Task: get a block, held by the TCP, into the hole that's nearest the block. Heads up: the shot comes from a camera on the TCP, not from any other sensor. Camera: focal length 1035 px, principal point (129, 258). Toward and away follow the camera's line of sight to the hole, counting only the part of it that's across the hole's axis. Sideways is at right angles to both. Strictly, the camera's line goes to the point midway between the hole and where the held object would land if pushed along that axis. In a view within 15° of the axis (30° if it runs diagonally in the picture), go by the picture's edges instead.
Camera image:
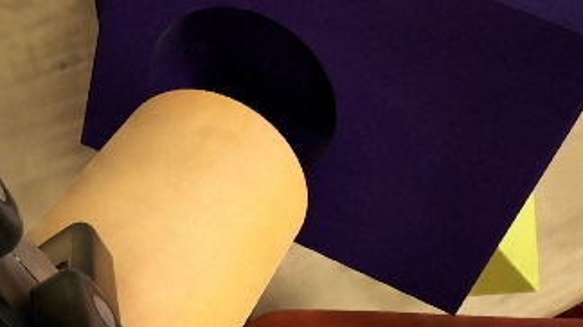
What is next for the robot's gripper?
Move the block 4 mm to the left and 3 mm nearer to the camera. Then guide it straight in.
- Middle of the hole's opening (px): (238, 101)
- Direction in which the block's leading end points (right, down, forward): [0.46, -0.61, 0.65]
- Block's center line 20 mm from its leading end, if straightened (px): (168, 240)
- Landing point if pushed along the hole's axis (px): (248, 124)
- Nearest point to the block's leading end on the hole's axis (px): (201, 152)
